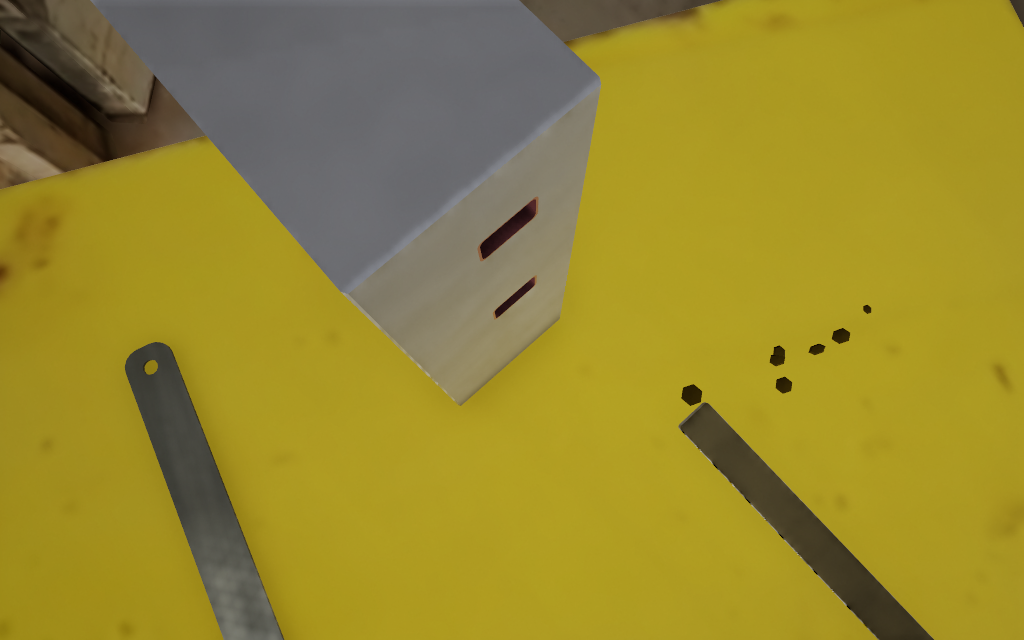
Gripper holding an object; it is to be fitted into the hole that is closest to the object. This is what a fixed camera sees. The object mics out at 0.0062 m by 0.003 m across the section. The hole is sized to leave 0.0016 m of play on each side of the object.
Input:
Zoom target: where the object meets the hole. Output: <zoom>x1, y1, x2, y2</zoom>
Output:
<zoom>390, 130, 880, 620</zoom>
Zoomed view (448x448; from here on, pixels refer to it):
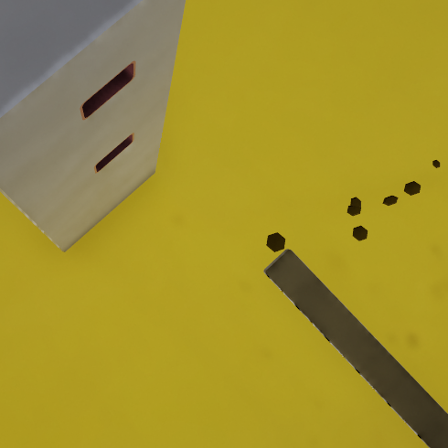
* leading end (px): (275,259)
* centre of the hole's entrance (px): (114,153)
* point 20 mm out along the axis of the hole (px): (185,229)
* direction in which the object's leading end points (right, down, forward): [-0.68, -0.73, 0.11]
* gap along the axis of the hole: 34.8 mm
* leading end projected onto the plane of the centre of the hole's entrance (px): (144,121)
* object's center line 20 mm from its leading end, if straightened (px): (358,346)
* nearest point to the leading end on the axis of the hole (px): (240,290)
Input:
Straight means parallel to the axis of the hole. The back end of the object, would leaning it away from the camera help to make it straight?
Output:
No
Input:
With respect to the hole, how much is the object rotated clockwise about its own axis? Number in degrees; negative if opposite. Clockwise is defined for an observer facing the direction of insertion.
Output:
-9
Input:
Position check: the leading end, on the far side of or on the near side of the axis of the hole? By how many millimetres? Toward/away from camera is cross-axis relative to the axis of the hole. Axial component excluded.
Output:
near side, 2.0 mm
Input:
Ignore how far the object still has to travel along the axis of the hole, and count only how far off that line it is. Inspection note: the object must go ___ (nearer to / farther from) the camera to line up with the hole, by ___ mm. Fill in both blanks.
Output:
Farther from, 2.0 mm
